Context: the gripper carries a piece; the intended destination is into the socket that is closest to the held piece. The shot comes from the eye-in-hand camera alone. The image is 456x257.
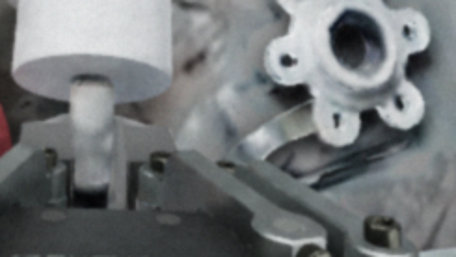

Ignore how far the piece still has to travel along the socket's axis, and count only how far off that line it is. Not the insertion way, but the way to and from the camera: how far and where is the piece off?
4.8 mm too close to the camera

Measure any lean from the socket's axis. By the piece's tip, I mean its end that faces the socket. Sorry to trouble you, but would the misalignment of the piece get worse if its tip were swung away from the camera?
No

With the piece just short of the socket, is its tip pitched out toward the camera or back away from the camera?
Out toward the camera
